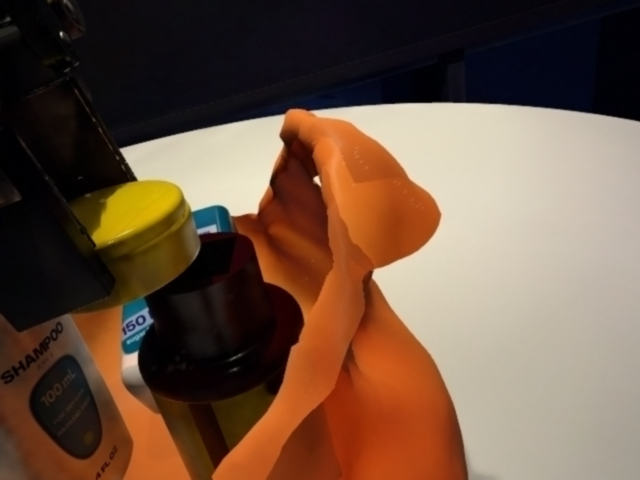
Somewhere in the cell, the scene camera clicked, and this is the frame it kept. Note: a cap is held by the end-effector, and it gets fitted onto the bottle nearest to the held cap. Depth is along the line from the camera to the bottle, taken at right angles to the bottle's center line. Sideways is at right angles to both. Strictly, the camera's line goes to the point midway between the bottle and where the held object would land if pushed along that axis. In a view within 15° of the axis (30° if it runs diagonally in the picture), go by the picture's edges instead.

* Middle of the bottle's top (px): [196, 260]
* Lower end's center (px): [122, 265]
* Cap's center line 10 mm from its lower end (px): [106, 231]
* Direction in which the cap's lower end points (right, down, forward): [0.20, 0.86, 0.47]
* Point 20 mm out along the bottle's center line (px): [173, 194]
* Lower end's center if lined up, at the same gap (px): [187, 234]
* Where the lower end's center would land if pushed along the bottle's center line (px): [134, 292]
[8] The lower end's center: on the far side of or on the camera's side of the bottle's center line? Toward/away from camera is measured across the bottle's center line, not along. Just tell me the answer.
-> Camera's side
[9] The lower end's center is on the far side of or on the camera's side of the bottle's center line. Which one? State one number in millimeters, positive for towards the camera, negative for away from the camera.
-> 4.8
